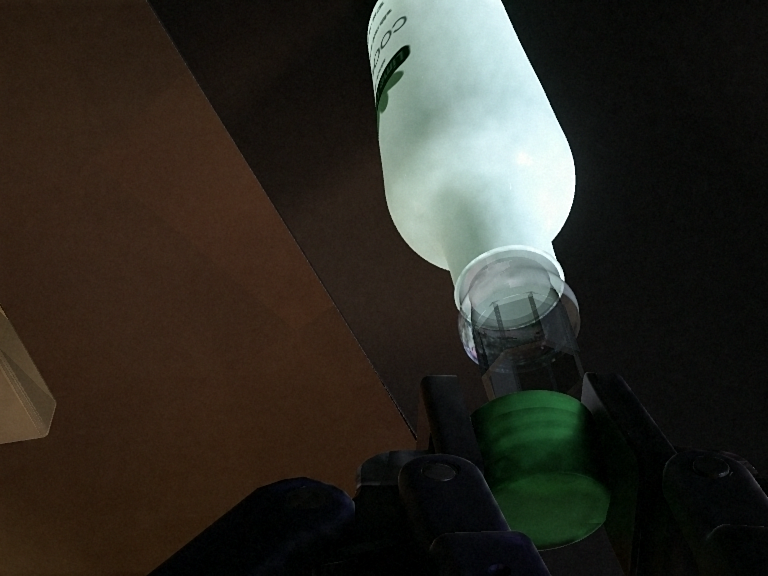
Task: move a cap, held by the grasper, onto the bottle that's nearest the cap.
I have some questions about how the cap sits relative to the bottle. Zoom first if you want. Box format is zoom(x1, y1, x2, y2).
zoom(330, 236, 670, 576)
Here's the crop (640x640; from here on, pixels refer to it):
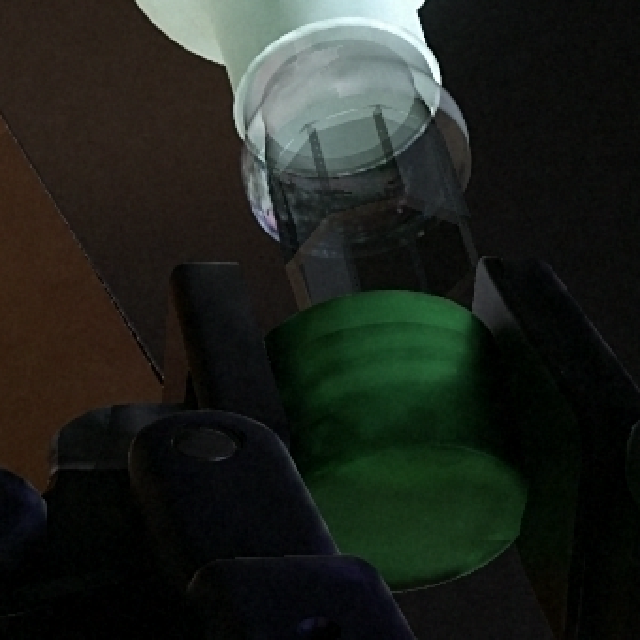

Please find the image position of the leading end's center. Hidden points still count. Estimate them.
(367, 369)

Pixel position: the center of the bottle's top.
(385, 267)

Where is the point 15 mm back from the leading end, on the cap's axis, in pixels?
(393, 502)

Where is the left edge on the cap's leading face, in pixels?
(238, 394)

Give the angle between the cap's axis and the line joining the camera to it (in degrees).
54°

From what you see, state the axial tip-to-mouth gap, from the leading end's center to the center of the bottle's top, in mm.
14.9 mm

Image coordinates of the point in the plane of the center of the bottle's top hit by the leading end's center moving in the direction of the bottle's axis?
(340, 260)

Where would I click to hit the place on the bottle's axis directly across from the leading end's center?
(414, 376)

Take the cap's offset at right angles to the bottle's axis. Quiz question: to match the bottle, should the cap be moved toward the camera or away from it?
Away from it

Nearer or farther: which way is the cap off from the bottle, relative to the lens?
Nearer

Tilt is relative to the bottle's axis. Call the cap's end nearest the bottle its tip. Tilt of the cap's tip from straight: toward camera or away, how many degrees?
Toward, 3°

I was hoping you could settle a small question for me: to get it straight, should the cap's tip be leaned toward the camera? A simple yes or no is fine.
No

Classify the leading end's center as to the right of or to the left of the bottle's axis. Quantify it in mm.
Left, 4.2 mm

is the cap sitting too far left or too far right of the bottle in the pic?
too far left
